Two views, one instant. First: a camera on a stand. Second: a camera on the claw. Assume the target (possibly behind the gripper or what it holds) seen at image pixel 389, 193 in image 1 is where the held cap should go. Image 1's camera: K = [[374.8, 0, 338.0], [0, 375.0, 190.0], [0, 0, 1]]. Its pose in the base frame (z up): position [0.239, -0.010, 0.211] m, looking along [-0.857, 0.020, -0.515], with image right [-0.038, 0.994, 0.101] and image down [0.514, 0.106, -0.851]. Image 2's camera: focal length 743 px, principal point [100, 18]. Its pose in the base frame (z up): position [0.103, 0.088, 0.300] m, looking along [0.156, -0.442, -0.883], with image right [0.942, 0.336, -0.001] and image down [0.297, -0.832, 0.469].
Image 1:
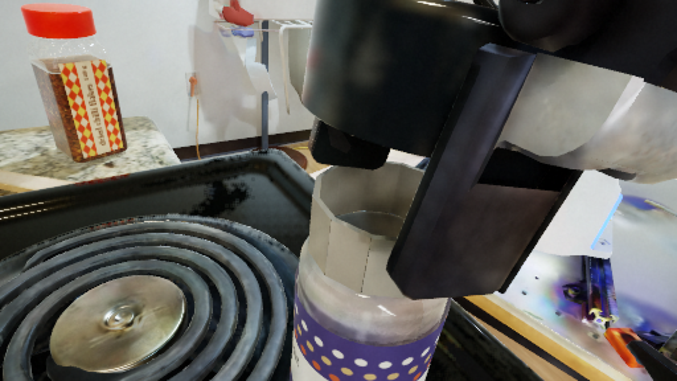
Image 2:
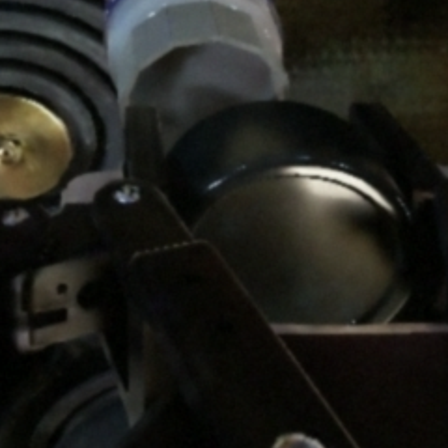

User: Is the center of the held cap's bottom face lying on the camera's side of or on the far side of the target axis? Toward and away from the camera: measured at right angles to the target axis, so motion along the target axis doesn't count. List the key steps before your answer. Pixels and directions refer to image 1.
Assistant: Image 1: leading end at [411, 121], target at [389, 193]
Image 2: leading end at [266, 194], target at [205, 111]
Let g be the gap along the axis, d the offset away from image 1's camera, and s the offset to the right in image 1
s ≈ 1.5 mm
In image 1 it looks 15.0 mm out along the axis: 0.86 g + 0.5 d = 15.0
In image 2 it looks 18.6 mm out along the axis: 0.59 g - 0.56 d - 0.58 s = 18.6
Solving: g = 23.4 mm, d = -10.2 mm
So: camera's side
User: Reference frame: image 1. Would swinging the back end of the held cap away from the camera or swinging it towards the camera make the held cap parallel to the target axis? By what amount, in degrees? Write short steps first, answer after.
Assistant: If it were straight, the held cap would be seen about 71° from end-on
It's seen about 74° from end-on
Its back end leans 74 - 71 = 3° away from the camera, so its leading end points towards the camera
So: towards, 3°
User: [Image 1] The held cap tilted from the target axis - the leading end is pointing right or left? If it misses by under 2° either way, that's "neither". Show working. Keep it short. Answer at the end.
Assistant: Leading end at [411, 121]
20 mm back along its center line: [444, 11]
If it were straight, that would be at [435, 10]
The difference has a component of 9.8 px right
At about 5.91 px/mm, that's 9.8 / 5.91 = 1.7 mm
Its back end leans asin(1.7 / 20) = 5° that way, so its leading end points left
So: left
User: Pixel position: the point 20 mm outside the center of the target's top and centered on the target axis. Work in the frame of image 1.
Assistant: [404, 119]
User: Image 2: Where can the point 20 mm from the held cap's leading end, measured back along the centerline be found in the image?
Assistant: [288, 263]
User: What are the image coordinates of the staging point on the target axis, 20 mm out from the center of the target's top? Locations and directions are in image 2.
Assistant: [217, 168]
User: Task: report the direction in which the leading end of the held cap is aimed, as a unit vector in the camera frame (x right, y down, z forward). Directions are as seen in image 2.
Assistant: [0.01, -0.38, 0.93]
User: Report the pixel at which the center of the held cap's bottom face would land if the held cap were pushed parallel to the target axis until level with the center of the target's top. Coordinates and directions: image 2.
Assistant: [246, 125]
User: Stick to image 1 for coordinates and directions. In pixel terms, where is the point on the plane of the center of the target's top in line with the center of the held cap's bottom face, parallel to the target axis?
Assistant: [390, 217]
